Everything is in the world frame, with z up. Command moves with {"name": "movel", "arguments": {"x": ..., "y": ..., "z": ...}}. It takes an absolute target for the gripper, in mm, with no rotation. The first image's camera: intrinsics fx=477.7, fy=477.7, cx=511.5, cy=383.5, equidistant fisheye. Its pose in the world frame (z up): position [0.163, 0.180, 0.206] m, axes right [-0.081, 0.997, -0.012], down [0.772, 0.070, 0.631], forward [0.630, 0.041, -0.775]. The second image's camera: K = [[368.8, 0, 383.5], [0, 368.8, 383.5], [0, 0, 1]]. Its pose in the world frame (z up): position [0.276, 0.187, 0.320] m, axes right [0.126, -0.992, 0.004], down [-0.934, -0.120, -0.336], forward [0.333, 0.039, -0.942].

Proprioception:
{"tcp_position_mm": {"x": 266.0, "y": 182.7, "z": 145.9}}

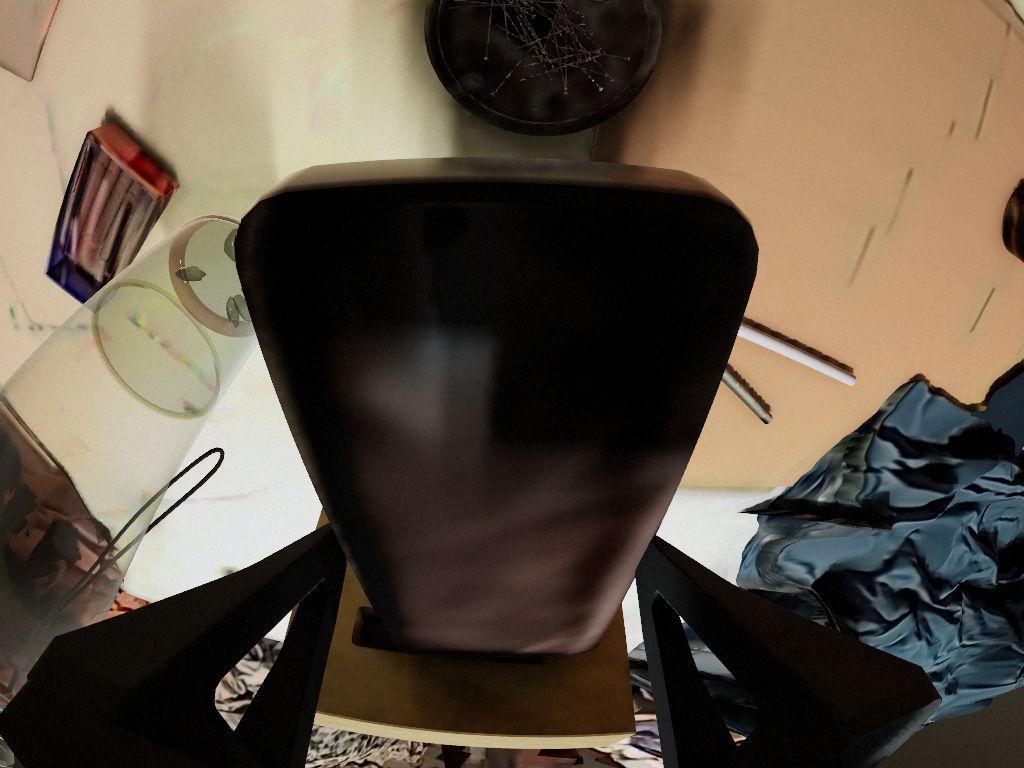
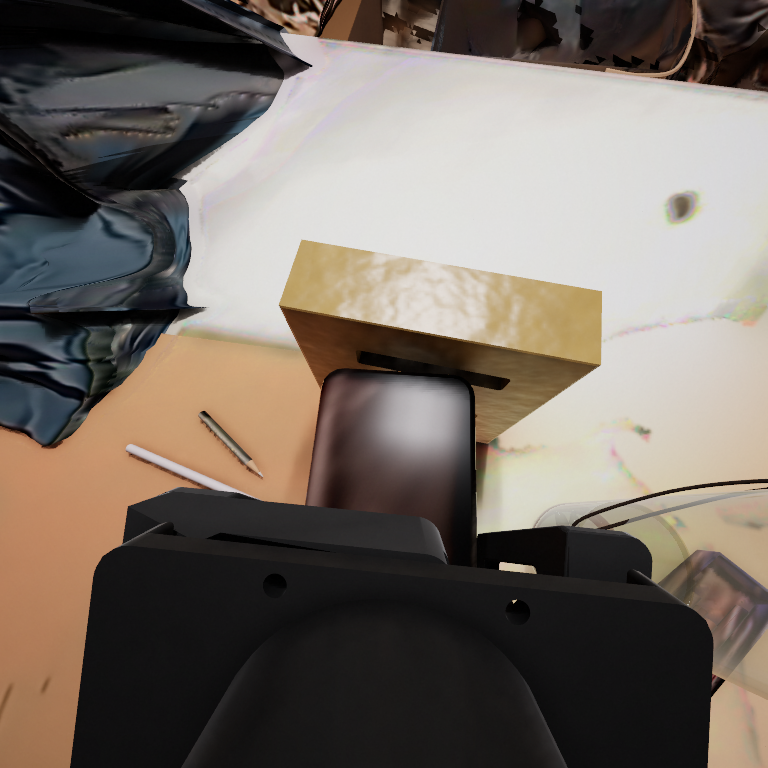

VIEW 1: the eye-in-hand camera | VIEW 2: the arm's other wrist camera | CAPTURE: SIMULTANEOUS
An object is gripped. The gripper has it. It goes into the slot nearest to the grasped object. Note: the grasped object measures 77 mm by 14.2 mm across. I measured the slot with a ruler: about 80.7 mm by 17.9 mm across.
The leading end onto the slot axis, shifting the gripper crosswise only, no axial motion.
{"name": "movel", "arguments": {"x": 264.7, "y": 166.7, "z": 143.9}}
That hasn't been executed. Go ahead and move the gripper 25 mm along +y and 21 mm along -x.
{"name": "movel", "arguments": {"x": 245.0, "y": 207.7, "z": 145.9}}
